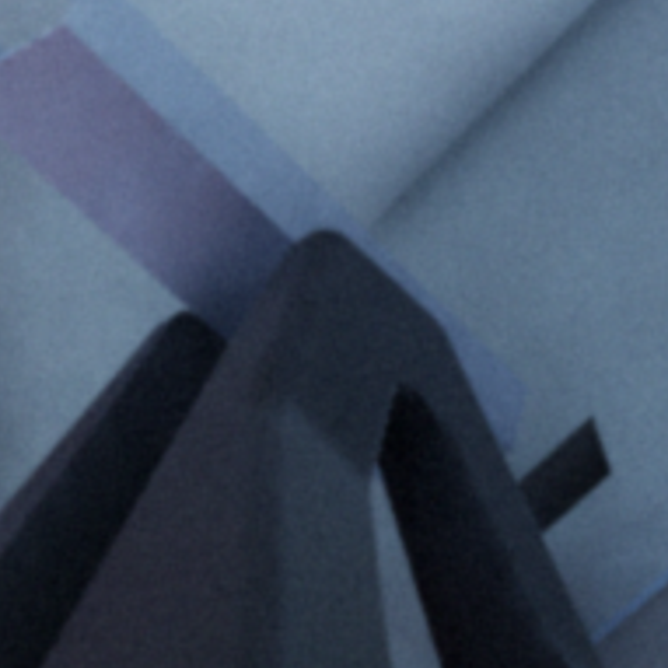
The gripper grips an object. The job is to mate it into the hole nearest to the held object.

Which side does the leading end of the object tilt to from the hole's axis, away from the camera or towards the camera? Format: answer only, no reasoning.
Away
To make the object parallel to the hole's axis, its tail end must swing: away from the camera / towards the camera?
Away
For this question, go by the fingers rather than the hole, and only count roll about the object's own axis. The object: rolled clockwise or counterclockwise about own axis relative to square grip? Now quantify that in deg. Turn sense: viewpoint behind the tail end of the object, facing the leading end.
Clockwise, 13°
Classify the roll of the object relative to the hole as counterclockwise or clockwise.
Clockwise
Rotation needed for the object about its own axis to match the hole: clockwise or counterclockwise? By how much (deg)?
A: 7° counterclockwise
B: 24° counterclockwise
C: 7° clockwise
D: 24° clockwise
B
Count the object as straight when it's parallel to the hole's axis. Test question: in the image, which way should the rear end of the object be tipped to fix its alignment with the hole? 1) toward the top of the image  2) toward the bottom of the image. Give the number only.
2
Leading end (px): (458, 439)
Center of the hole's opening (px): (542, 496)
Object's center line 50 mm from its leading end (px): (27, 36)
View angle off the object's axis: 57°
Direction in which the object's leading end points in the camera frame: [0.65, 0.63, 0.42]
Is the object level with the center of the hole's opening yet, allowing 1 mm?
No
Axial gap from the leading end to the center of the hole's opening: 9.6 mm
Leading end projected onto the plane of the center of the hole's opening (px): (542, 495)
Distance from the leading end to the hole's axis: 0.2 mm
